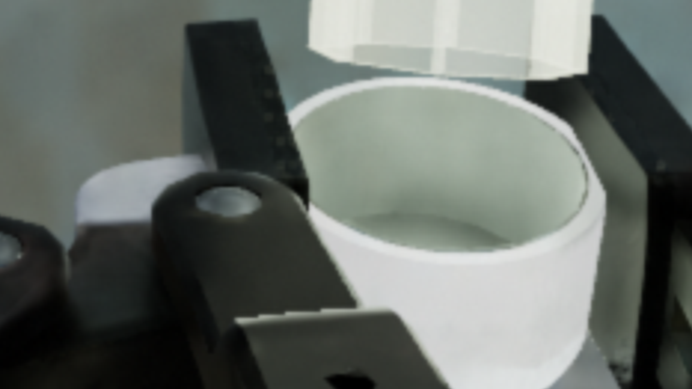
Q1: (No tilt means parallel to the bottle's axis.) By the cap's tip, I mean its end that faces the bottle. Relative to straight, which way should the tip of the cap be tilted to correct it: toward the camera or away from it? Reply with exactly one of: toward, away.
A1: away
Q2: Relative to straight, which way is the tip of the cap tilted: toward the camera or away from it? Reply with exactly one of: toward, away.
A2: toward
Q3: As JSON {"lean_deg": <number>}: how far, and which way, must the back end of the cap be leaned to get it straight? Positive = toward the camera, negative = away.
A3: {"lean_deg": 23}
